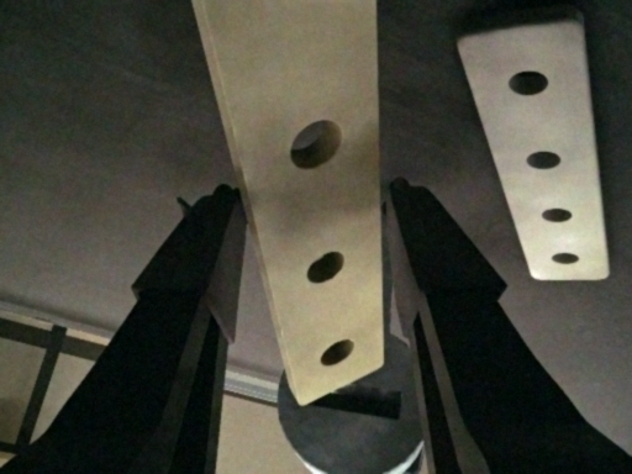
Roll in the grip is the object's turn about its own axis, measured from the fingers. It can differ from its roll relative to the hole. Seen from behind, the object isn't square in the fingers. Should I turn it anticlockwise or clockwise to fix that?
clockwise
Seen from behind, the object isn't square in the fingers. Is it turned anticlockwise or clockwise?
anticlockwise
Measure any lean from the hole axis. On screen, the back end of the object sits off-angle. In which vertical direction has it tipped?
Up
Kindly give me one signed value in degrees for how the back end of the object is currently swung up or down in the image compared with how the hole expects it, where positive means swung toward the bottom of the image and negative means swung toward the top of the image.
-15°
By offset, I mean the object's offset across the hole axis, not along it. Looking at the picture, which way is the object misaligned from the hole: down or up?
Down
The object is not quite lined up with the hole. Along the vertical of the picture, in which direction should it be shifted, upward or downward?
Upward
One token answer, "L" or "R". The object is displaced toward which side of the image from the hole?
L
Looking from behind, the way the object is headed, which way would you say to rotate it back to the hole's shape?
Clockwise.
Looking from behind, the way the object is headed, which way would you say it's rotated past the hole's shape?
Counterclockwise.
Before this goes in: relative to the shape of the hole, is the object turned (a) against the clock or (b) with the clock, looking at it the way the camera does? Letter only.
a
